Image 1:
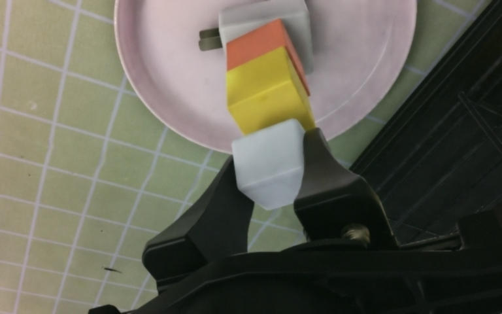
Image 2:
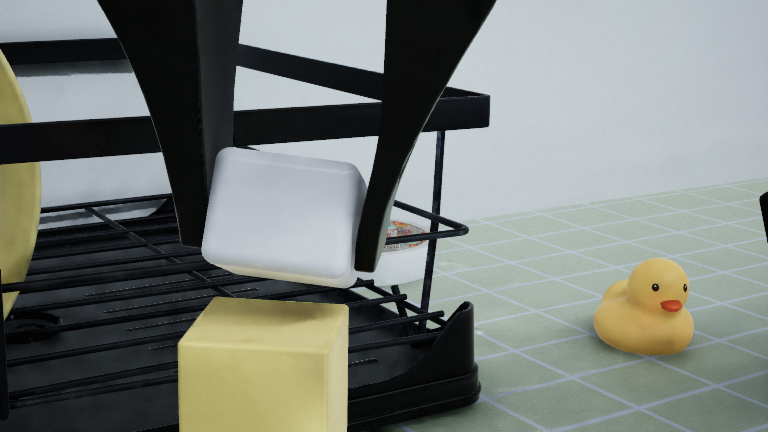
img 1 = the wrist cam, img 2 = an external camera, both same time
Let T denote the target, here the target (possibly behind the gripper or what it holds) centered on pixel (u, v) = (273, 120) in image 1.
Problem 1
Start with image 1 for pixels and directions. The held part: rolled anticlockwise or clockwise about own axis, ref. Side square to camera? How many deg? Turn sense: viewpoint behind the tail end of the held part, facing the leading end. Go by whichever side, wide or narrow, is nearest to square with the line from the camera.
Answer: Anticlockwise, 16 deg

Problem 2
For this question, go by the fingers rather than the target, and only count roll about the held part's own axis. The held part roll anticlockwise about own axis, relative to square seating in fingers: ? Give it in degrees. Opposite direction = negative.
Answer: 0

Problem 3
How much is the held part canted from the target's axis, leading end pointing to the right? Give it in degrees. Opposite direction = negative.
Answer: -2

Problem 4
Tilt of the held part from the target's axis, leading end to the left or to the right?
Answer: Left

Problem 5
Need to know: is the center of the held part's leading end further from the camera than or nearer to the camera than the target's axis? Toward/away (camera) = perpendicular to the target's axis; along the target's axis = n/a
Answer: Further

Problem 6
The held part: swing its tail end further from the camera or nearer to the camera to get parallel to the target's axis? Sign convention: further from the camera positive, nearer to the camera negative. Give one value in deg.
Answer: -22

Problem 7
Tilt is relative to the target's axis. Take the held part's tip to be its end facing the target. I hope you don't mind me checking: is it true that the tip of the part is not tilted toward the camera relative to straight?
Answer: No
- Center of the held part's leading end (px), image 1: (275, 142)
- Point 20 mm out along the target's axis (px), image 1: (277, 146)
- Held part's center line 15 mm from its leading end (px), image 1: (280, 169)
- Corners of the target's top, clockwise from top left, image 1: (225, 108), (292, 79), (318, 132), (256, 156)
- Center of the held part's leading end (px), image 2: (281, 276)
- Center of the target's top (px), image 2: (267, 320)
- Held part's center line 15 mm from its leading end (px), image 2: (290, 214)
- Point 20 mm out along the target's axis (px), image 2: (267, 238)
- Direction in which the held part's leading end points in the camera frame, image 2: [-0.13, 0.98, -0.12]
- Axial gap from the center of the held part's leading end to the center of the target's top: 9.2 mm
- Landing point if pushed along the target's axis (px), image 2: (281, 313)
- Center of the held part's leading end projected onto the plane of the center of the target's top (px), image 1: (273, 130)
